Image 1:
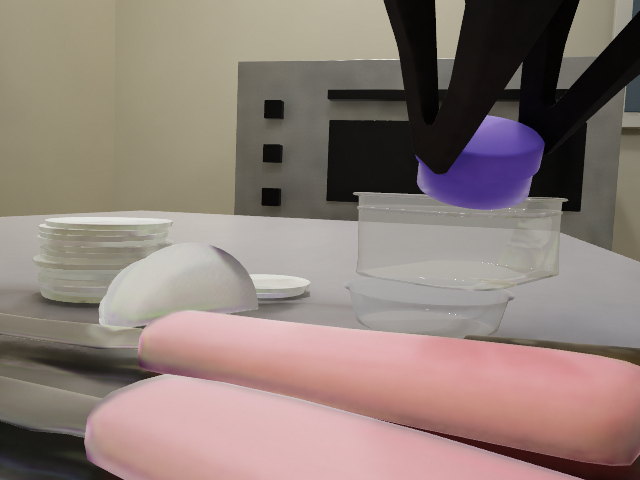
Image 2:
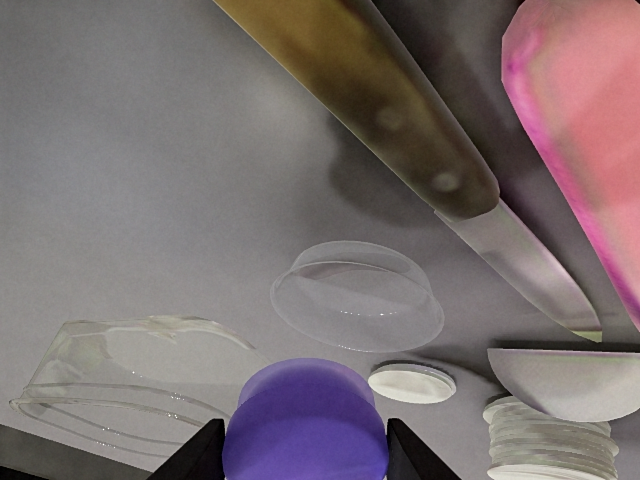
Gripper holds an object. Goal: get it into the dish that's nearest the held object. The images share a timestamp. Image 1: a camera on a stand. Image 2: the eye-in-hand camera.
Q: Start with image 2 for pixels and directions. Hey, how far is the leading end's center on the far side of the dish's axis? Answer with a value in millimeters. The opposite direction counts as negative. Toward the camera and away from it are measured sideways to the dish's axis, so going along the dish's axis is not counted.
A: -10.3
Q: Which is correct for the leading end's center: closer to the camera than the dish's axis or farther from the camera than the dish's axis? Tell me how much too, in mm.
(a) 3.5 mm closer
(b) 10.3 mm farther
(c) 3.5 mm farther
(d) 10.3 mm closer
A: d
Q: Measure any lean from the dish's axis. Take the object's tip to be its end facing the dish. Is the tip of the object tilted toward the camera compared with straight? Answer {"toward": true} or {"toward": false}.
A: {"toward": false}
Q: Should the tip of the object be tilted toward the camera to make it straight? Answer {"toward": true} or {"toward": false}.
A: {"toward": true}
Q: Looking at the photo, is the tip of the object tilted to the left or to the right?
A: To the left.
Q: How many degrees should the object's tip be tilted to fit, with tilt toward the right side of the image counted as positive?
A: 10°
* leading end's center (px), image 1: x=472, y=184
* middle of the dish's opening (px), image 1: x=427, y=289
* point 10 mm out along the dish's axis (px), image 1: x=428, y=261
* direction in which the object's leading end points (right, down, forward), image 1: [-0.02, 0.86, 0.50]
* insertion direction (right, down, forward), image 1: [-0.04, 1.00, 0.08]
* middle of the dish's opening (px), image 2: x=354, y=312
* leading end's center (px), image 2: x=306, y=406
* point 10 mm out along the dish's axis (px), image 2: x=349, y=338
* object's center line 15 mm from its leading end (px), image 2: x=305, y=457
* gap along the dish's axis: 37.6 mm
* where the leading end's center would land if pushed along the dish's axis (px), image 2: x=331, y=292
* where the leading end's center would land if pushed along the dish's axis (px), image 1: x=465, y=293
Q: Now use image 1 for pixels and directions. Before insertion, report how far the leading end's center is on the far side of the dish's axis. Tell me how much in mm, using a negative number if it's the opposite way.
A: -3.4
